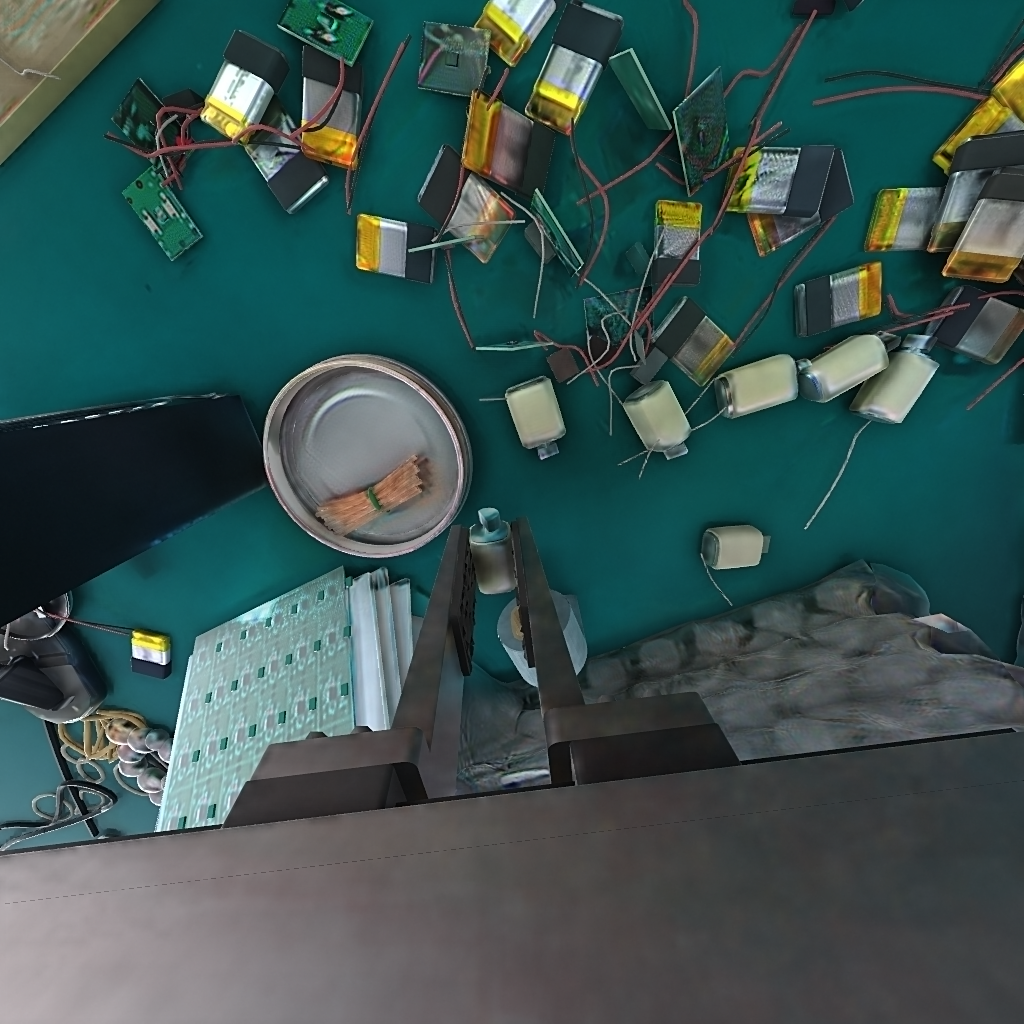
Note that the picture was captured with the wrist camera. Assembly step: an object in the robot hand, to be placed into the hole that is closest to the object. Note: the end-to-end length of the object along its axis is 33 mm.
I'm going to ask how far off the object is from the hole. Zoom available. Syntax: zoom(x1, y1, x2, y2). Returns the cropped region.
zoom(370, 500, 570, 700)
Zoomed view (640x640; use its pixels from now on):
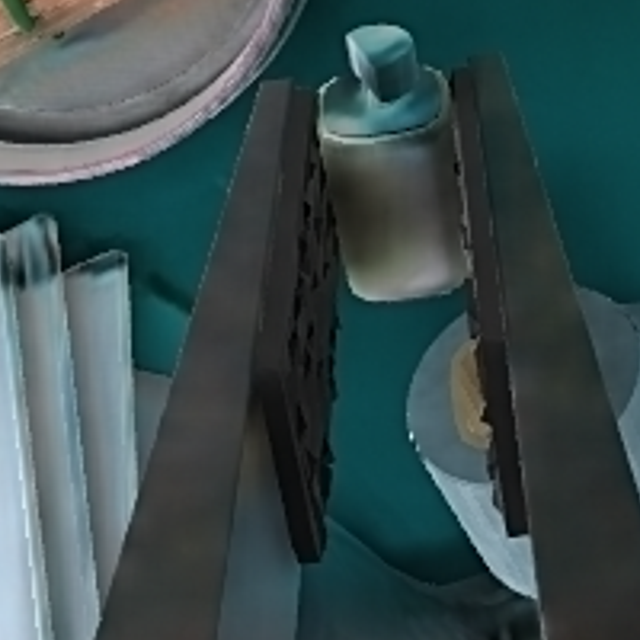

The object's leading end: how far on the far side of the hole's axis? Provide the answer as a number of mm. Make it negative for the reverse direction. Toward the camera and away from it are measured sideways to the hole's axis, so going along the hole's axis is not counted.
4.3

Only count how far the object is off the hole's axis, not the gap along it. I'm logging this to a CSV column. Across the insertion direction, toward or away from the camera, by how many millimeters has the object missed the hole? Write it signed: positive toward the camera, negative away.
-4.3

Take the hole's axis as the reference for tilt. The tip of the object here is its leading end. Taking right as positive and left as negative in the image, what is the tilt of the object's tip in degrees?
-14°

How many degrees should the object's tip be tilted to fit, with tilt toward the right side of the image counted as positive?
14°

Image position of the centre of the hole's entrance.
(521, 377)

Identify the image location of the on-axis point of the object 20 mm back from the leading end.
(388, 137)

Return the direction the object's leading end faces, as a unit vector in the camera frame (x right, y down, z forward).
[0.11, 0.85, 0.52]

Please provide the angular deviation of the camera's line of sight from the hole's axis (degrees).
44

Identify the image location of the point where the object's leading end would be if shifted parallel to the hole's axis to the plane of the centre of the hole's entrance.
(471, 377)

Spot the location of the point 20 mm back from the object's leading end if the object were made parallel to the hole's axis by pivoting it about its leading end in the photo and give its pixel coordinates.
(346, 149)

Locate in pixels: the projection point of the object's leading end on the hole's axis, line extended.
(462, 264)
